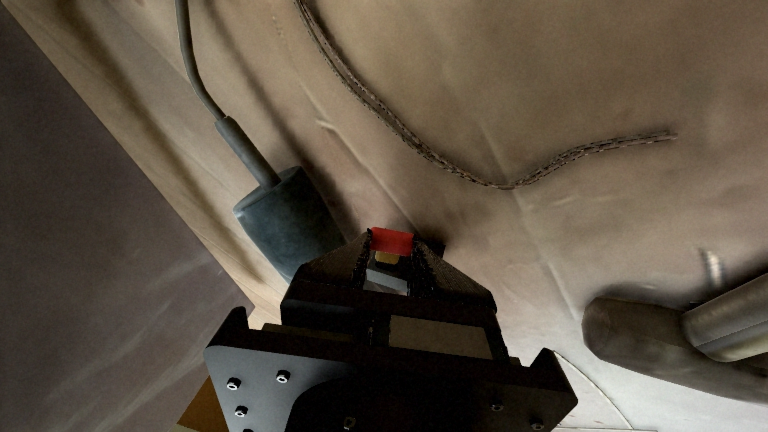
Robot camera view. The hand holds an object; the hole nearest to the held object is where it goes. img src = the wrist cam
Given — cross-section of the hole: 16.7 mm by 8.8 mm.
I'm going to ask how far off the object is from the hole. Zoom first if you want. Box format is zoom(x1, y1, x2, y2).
zoom(330, 210, 430, 310)
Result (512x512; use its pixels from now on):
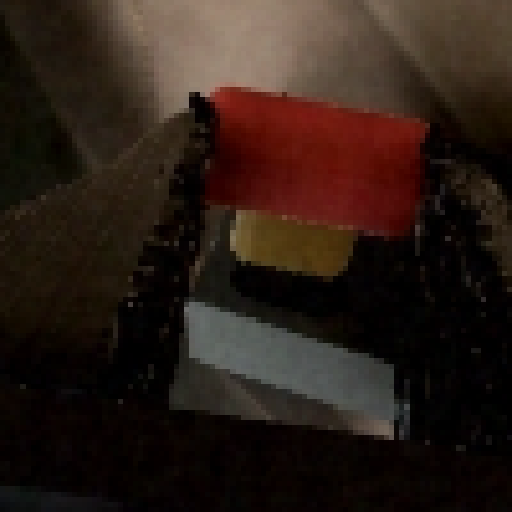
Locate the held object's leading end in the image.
(289, 252)
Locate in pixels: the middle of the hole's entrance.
(290, 281)
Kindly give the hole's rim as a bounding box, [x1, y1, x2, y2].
[231, 245, 349, 318]
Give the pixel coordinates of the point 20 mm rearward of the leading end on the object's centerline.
(307, 177)
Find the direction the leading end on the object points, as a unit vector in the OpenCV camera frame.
[-0.11, 0.59, 0.80]
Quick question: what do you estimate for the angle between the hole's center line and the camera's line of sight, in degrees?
31.7
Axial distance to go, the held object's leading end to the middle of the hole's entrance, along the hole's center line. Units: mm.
10.6 mm
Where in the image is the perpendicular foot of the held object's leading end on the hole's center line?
(291, 239)
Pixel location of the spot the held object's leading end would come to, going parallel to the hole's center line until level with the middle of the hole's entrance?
(288, 293)
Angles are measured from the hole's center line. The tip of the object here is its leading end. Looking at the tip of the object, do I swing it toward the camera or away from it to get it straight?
Toward
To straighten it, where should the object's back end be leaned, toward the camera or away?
It should be leaned away from the camera.
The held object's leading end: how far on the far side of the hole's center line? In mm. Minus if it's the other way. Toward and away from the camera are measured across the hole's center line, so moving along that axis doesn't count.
-2.0
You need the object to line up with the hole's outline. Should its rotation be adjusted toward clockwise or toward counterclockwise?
It should be adjusted toward clockwise.
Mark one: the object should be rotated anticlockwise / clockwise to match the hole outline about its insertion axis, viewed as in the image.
clockwise
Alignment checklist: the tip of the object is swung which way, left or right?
left
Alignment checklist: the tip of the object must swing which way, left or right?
right
